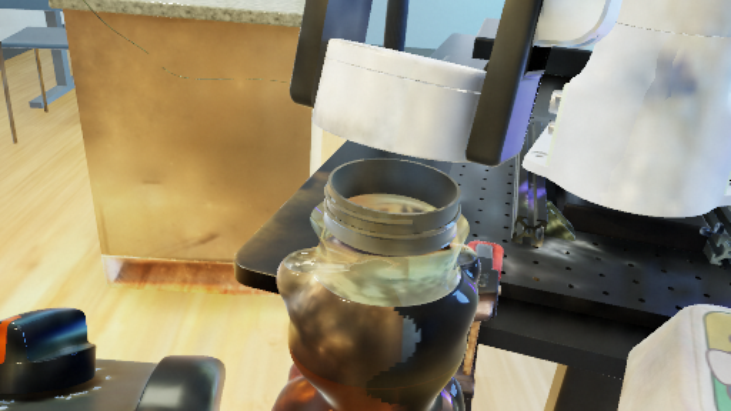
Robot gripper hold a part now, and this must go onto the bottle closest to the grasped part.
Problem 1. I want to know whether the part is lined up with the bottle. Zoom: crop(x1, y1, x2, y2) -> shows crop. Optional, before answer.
crop(230, 10, 530, 310)
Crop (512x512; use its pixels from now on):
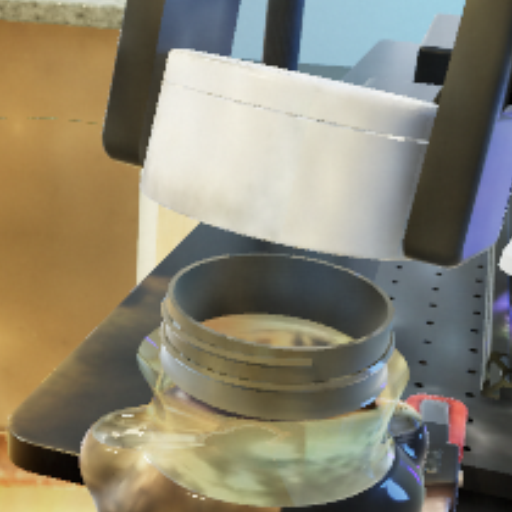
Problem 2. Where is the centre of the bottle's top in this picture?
(280, 296)
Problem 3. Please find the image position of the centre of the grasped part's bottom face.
(284, 217)
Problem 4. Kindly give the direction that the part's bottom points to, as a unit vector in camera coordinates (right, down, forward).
[-0.21, 0.94, 0.28]
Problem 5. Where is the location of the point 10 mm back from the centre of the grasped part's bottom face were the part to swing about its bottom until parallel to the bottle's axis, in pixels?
(292, 147)
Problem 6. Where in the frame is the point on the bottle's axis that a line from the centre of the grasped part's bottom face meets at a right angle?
(289, 214)
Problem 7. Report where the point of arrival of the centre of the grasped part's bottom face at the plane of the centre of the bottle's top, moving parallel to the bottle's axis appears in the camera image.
(275, 300)
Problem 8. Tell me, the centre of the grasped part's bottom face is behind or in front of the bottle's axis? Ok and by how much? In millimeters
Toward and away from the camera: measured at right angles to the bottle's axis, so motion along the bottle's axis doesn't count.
1.5 mm in front
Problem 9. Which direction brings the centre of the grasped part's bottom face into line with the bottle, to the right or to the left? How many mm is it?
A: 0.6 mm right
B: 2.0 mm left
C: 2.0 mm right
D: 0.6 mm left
A
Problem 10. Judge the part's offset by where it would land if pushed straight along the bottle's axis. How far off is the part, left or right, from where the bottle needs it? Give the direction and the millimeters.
0.6 mm left
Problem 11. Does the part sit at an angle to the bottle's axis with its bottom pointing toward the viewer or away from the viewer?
Toward
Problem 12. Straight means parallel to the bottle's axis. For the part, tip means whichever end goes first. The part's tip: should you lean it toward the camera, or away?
away
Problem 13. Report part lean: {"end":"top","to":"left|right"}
{"end":"top","to":"right"}
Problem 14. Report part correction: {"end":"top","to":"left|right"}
{"end":"top","to":"left"}
